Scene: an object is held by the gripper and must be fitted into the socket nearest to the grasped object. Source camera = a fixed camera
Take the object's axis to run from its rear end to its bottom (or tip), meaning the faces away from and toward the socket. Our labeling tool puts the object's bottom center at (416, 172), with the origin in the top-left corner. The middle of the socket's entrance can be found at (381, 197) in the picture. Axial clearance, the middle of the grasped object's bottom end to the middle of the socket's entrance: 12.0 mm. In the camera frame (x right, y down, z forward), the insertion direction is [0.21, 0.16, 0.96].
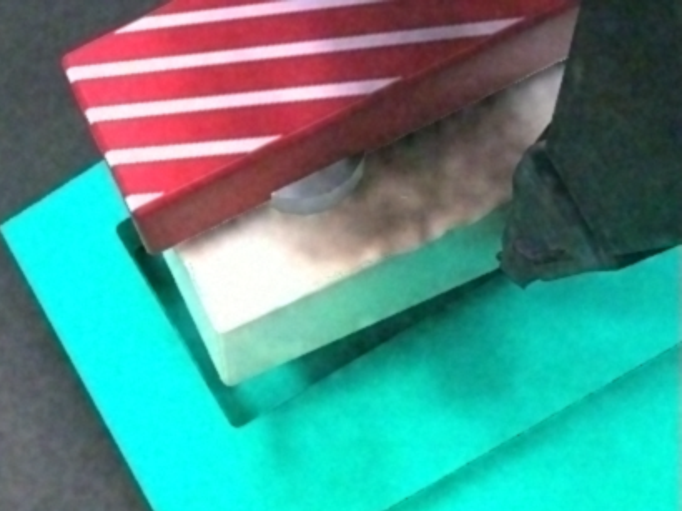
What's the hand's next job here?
Swing the object's rear end 7° nearer to the camera, pivoting on its bottom. Twist it 6° anticlockwise, as seen from its rear end. Move the object 4.3 mm to the left. Then guide it straight in.

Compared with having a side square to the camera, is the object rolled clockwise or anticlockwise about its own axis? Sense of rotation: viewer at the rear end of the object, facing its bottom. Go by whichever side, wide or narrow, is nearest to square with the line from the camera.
anticlockwise
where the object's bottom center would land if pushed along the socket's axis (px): (410, 204)
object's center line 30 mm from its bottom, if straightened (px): (437, 55)
